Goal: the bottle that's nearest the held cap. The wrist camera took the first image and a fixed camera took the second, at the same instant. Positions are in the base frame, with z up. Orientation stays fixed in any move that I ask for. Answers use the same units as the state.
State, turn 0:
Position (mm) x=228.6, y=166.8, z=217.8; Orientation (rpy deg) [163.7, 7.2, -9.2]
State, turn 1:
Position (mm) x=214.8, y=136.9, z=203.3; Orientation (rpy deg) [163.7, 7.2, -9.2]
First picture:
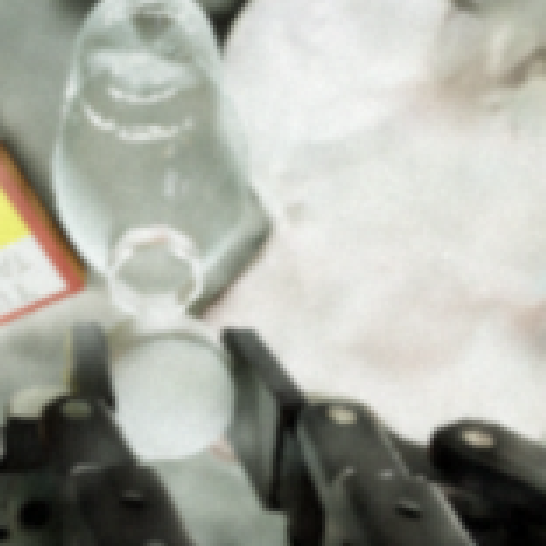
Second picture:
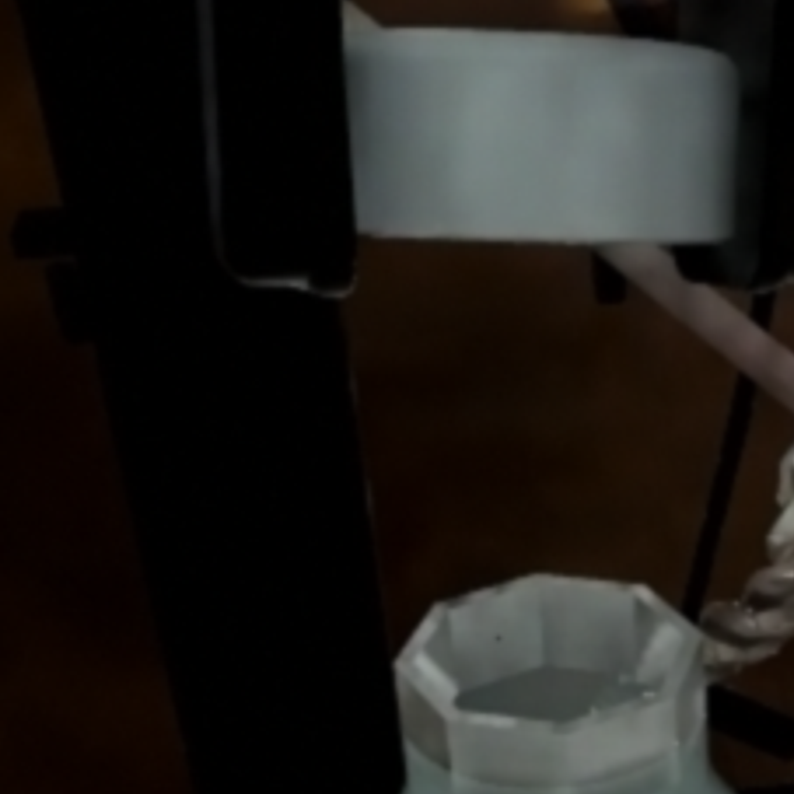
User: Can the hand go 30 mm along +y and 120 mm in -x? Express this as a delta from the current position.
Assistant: x=-120.0, y=30.0, z=0.0
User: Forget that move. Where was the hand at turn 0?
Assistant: x=228.6, y=166.8, z=217.8
